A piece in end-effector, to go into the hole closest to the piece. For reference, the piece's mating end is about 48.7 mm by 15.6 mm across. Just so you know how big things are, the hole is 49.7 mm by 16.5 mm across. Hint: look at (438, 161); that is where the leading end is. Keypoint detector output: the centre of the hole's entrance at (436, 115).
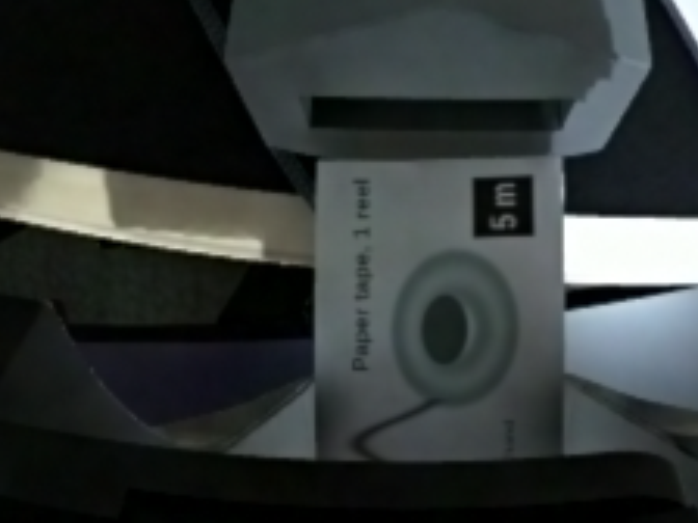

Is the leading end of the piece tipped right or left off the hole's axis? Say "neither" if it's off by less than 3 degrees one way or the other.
neither
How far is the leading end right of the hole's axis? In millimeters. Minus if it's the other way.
0.5
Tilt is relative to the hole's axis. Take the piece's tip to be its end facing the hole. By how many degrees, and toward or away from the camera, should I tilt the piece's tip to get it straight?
13 degrees, away from the camera.
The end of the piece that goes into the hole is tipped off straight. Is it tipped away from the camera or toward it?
toward
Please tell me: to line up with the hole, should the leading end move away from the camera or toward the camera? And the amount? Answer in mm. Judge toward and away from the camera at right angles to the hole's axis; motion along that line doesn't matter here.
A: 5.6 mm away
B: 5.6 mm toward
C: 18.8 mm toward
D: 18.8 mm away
C
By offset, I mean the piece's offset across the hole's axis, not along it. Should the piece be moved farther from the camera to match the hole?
No
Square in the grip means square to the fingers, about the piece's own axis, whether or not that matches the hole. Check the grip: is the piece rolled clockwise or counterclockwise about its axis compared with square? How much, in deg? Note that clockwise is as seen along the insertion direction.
2 degrees counterclockwise
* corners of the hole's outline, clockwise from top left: (297, 95), (576, 98), (562, 131), (309, 128)
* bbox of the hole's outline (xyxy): [297, 95, 576, 131]
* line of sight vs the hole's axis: 68 degrees
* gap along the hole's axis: 2.8 mm
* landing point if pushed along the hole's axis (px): (438, 148)
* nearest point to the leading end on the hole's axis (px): (436, 129)
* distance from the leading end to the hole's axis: 18.8 mm
